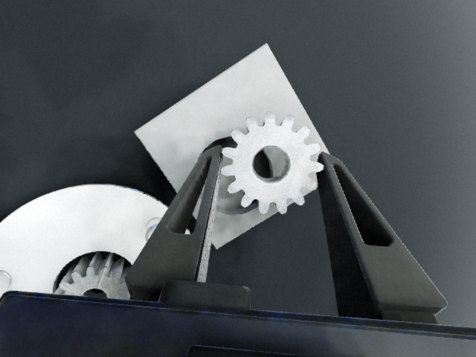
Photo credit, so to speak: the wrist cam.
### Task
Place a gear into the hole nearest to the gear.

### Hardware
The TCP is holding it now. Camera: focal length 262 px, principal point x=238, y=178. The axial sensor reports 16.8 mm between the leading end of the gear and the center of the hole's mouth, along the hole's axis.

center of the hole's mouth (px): x=233, y=176
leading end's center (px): x=267, y=163
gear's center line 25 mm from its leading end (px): x=271, y=164
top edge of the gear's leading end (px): x=268, y=120
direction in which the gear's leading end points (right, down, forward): [0.06, -0.07, 1.00]
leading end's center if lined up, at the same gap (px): x=233, y=182
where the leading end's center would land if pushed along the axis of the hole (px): x=263, y=160
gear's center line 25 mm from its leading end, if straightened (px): x=276, y=170
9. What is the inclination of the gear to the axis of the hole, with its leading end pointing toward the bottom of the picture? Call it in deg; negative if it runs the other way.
6
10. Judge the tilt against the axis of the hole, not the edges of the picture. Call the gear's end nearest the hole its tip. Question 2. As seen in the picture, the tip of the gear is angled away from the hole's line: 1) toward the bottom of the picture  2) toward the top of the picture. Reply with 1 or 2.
1
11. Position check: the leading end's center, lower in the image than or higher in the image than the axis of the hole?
higher
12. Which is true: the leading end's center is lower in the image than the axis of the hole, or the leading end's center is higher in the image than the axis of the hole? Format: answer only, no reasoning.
higher
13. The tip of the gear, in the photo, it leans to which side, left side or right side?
right
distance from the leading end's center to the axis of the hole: 1.95 cm
